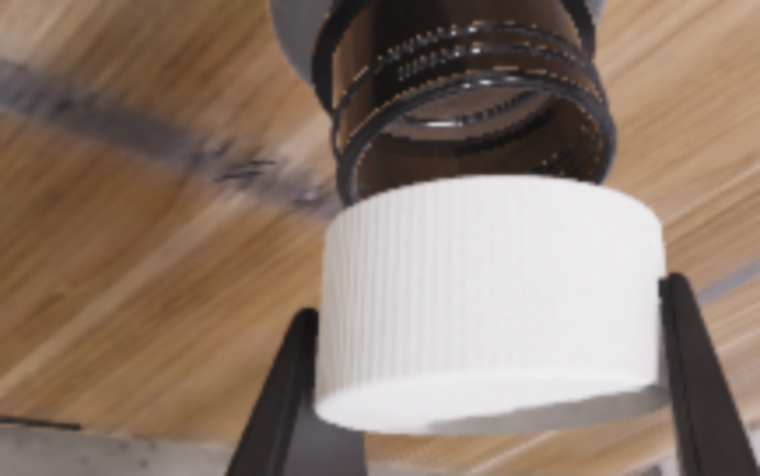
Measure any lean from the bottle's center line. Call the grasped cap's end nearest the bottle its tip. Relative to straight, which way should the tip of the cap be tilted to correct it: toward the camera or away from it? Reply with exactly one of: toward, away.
away

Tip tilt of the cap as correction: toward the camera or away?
As correction, the tip should be tilted 11° away from the camera.

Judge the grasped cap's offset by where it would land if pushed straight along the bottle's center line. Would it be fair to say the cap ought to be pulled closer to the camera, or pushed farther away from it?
pulled

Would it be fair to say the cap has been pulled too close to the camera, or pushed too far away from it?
pushed

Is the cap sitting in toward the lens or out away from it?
out

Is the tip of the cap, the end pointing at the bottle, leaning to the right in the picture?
Yes

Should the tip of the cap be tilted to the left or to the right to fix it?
The tip should be tilted to the left.
